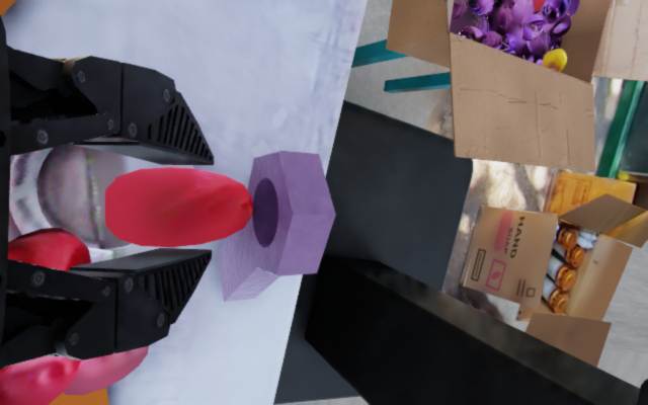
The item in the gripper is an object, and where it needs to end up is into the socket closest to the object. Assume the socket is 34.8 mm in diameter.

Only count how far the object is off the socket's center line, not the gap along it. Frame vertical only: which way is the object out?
Toward the top
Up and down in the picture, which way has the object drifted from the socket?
Up
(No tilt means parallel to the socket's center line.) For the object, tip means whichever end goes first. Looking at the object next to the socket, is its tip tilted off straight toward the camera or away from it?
Its tip is tilted off toward the camera.
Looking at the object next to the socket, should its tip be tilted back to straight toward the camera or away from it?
Its tip should be tilted back away from the camera.
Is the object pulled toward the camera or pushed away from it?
pushed
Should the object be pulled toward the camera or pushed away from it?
pulled
